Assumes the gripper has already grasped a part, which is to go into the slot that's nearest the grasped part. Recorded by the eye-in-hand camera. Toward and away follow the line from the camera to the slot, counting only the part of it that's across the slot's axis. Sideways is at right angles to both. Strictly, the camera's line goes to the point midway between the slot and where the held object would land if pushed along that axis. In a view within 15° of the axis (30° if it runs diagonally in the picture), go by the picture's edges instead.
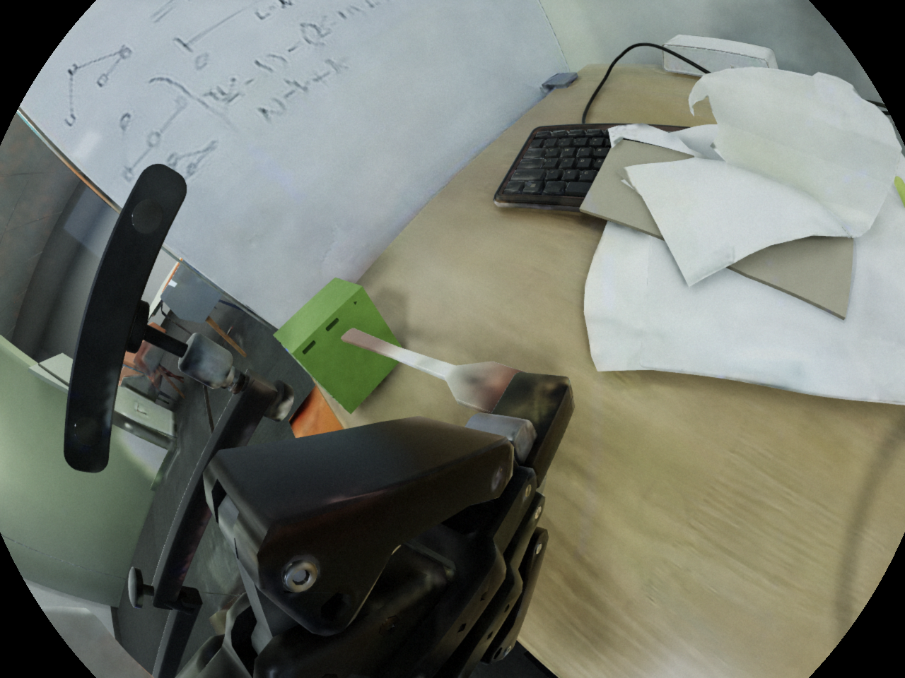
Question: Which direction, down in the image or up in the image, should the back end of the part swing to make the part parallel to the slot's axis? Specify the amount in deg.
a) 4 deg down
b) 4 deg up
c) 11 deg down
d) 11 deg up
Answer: a
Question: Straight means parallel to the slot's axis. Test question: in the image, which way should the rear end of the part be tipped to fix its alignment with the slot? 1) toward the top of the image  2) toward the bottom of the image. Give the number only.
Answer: 2
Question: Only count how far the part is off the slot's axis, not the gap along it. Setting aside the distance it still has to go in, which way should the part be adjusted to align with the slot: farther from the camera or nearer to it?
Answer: Farther
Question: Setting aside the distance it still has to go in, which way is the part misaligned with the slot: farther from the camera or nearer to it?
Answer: Nearer
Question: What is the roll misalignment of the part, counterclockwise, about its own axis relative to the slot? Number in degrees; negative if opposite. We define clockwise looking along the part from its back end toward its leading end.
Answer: -5
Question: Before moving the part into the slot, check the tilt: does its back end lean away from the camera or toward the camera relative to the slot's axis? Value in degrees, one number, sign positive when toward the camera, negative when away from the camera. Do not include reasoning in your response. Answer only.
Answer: +6
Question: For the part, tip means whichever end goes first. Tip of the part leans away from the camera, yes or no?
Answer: Yes
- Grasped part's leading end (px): (346,334)
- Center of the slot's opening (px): (332,324)
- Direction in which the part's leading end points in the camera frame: [-0.68, -0.18, 0.71]
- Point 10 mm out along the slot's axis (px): (338,328)
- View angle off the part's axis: 28 deg
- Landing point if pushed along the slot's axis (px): (328,323)
